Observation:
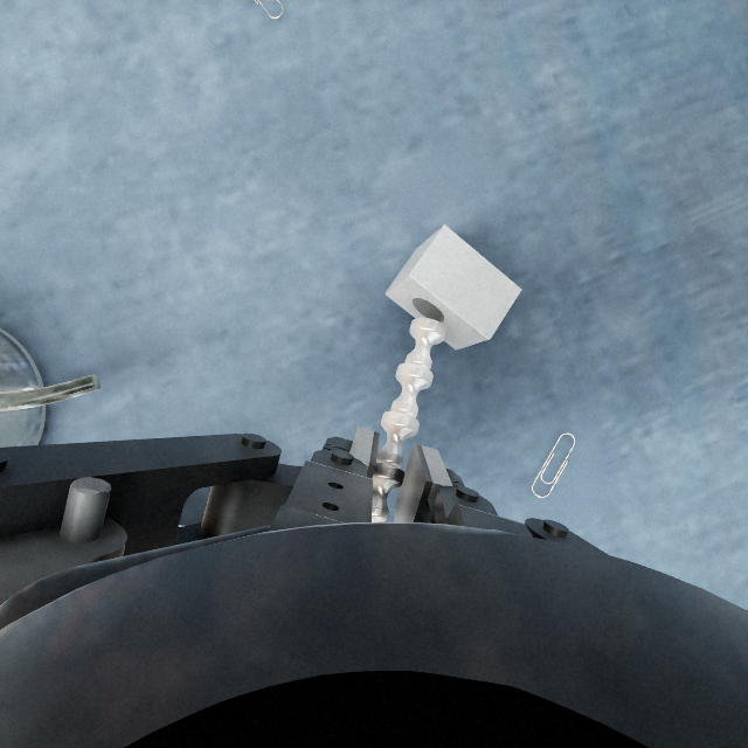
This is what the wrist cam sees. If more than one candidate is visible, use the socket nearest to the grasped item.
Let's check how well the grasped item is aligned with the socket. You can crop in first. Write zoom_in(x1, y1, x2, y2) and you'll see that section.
zoom_in(310, 250, 510, 450)
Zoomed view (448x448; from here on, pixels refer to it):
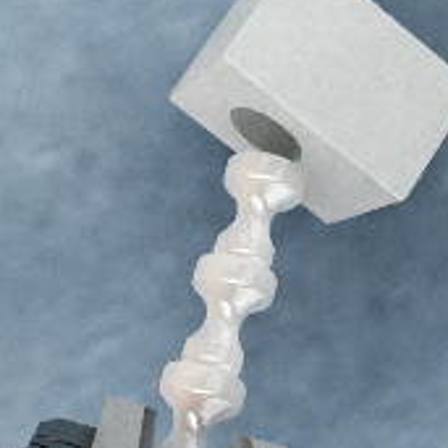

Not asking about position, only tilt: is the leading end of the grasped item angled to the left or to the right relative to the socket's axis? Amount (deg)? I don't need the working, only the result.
16° left

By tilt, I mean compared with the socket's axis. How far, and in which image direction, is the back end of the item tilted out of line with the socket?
16° to the right

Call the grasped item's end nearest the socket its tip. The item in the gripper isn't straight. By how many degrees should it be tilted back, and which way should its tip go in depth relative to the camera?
3°, tip toward the camera

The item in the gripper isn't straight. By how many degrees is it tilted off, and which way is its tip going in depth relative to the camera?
3°, tip away from the camera
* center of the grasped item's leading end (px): x=268, y=167
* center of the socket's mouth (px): x=265, y=134
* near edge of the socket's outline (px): x=274, y=120
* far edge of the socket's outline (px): x=257, y=148
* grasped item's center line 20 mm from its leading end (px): x=231, y=293
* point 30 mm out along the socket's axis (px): x=151, y=301
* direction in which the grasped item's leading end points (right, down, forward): [0.29, -0.91, 0.29]
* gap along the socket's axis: 3.4 mm
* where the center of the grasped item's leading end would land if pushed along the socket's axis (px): x=281, y=148
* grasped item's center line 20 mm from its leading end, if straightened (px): x=194, y=277
